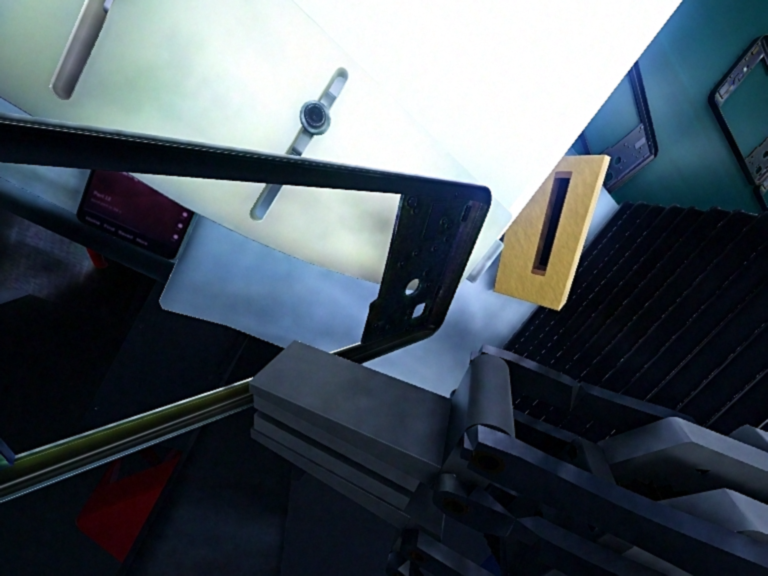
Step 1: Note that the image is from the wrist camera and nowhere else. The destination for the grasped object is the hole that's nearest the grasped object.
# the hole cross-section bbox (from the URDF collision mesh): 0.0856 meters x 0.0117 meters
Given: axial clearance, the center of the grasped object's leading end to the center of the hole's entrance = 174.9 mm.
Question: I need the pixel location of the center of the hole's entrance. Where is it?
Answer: (549, 226)

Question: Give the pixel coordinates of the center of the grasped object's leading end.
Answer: (459, 268)

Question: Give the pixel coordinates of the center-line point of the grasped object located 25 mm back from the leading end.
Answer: (424, 275)

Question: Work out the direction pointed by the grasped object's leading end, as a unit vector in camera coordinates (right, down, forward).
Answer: [0.78, -0.15, 0.60]

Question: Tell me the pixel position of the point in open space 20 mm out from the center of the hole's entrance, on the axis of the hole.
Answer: (543, 229)

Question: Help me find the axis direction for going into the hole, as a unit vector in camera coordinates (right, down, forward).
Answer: [0.70, -0.25, 0.67]

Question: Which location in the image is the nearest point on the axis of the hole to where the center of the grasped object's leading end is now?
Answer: (453, 261)

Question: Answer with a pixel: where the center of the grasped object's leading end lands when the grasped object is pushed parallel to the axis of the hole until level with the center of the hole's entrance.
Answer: (554, 230)

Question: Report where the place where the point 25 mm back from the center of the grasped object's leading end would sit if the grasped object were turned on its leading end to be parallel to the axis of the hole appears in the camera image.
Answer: (430, 280)

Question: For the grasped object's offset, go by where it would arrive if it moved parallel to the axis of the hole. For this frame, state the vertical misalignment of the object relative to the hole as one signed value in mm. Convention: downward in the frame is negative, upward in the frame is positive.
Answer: -3 mm

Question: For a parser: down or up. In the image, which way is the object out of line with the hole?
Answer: down

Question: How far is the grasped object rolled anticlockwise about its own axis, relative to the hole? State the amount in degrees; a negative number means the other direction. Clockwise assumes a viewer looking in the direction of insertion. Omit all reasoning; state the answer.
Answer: -13.1

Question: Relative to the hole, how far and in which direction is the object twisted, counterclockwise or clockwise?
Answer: It's twisted 13.1° clockwise.

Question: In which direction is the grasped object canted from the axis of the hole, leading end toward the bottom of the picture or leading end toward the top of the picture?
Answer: Down

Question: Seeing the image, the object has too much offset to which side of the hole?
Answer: The right

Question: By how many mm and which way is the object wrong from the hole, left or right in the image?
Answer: 4 mm right

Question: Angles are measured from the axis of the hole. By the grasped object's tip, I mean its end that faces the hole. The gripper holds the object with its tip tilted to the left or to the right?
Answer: The tip is tilted to the right.

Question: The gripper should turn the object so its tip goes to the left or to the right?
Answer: So the tip goes to the left.
